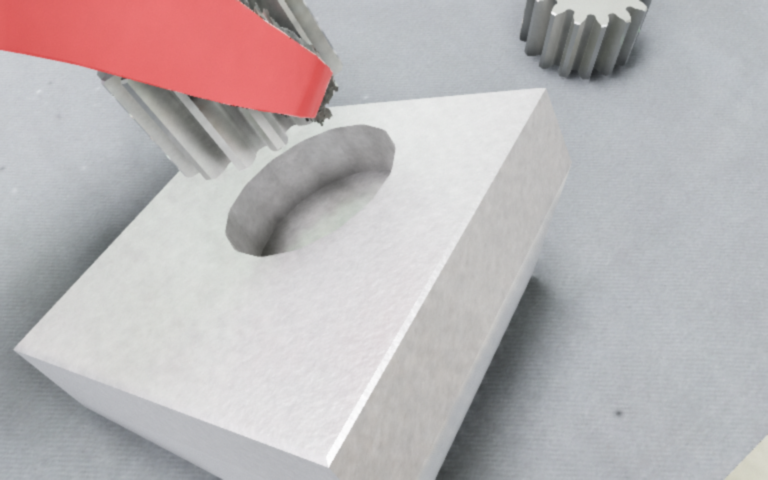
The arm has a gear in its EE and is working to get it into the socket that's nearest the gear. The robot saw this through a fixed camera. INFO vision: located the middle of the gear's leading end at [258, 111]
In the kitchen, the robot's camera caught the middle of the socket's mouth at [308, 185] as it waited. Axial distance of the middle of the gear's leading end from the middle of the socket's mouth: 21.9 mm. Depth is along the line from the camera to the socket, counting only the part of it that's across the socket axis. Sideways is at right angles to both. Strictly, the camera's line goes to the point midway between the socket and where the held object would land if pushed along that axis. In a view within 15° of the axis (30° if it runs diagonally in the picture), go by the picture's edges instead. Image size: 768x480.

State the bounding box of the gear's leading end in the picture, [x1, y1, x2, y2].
[178, 49, 343, 181]

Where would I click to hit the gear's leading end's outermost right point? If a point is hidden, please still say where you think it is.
[337, 54]

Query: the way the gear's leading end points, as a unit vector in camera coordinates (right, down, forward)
[0.46, 0.65, 0.61]

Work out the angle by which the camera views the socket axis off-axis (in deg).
61 degrees

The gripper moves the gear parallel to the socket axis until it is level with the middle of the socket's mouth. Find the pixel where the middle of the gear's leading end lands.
[308, 186]

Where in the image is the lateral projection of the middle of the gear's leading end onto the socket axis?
[258, 111]

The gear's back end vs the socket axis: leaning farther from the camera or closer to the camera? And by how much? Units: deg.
Closer, 2 degrees

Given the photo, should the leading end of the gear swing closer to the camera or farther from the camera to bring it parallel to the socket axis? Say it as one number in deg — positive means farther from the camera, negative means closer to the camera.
-2

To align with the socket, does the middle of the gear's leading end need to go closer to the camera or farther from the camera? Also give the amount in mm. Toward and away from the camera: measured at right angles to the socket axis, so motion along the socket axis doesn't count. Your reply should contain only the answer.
0 mm

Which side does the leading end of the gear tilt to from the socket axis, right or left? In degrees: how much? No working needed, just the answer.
Right, 3 degrees
